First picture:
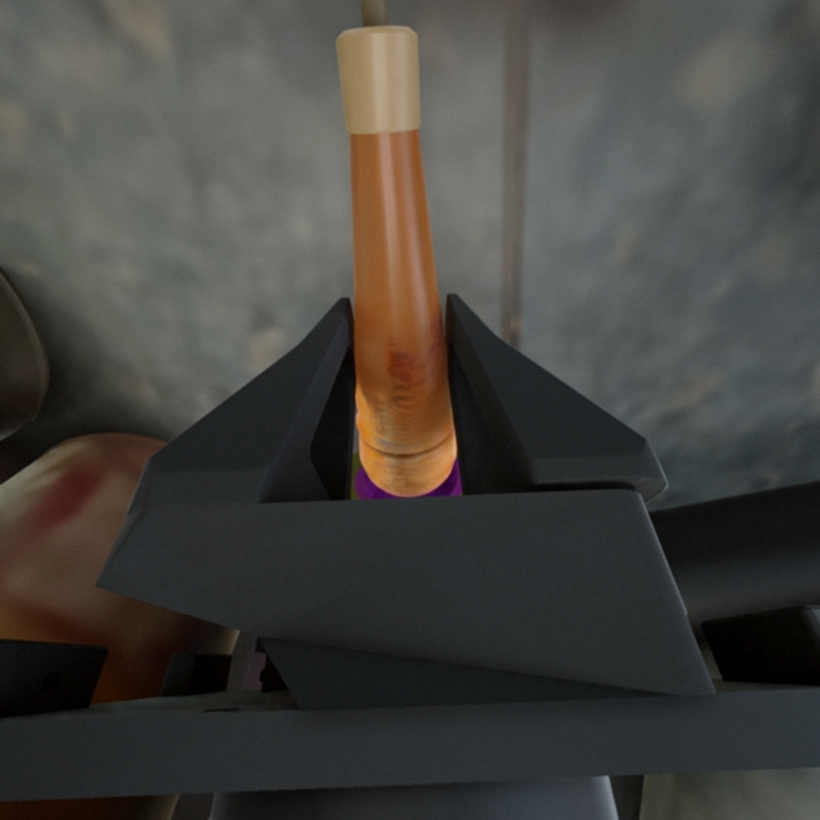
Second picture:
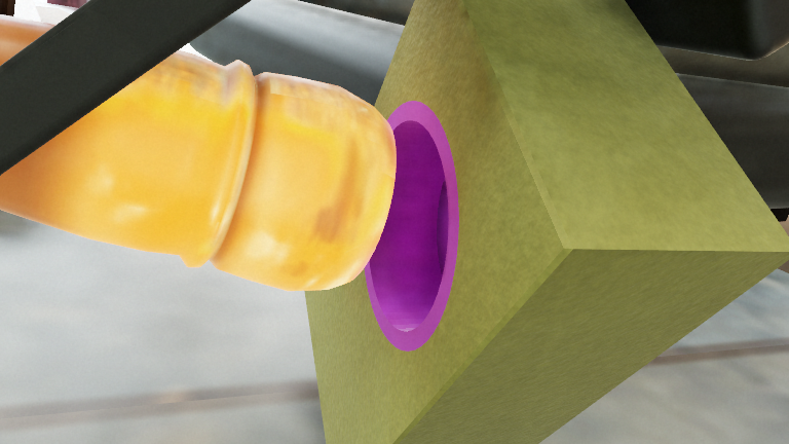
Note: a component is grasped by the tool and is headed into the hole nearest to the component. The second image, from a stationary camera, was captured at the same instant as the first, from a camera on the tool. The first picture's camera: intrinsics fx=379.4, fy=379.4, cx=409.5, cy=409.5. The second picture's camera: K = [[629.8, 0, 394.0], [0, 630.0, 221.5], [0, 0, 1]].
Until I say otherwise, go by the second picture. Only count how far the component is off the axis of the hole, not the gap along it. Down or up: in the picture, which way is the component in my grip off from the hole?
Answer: up
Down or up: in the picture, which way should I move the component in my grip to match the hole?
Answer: down
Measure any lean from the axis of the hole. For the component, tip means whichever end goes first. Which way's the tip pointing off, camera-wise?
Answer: Away from the camera.
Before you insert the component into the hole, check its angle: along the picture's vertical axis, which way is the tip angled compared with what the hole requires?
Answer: Down
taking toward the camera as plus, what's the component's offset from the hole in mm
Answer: +1 mm
